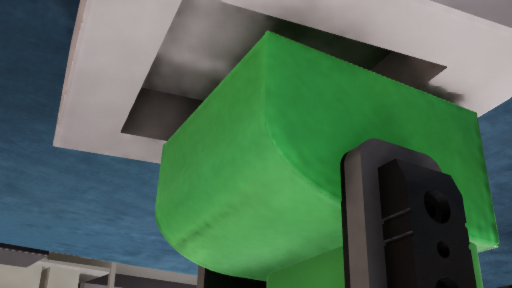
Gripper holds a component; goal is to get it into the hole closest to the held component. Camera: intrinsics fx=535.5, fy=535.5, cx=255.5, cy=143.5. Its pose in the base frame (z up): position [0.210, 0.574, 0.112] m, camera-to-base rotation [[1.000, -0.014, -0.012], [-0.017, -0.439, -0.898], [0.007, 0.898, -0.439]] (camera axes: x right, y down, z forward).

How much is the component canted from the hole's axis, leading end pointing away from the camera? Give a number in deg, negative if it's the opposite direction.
1.5
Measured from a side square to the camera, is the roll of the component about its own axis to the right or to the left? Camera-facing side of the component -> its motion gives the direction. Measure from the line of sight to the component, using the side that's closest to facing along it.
Right
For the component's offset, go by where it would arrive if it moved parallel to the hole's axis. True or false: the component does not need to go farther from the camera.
True
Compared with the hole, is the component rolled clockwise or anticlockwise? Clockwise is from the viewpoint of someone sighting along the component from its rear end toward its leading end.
Clockwise
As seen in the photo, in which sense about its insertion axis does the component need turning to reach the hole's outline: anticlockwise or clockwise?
anticlockwise
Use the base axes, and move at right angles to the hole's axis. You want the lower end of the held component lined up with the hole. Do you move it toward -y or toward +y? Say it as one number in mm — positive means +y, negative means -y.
9.1
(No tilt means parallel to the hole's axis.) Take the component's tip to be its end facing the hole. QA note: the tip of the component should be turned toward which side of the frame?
Left
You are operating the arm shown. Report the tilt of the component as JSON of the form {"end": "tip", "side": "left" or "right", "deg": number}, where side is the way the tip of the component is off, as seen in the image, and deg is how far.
{"end": "tip", "side": "right", "deg": 2.2}
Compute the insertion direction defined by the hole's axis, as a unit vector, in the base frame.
[0.00, 0.00, -1.00]
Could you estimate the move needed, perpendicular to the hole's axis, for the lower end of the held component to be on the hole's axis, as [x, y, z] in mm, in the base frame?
[-11.3, 9.1, 0.0]
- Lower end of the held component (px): (308, 129)
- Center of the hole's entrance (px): (267, 103)
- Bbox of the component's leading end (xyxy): [162, 28, 477, 189]
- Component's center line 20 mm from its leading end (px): (308, 196)
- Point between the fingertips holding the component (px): (299, 210)
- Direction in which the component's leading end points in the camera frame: [0.03, -0.89, 0.46]
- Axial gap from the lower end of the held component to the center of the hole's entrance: 3.3 mm
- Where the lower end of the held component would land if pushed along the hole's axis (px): (307, 118)
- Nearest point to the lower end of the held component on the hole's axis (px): (267, 113)
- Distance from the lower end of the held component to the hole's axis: 14.5 mm
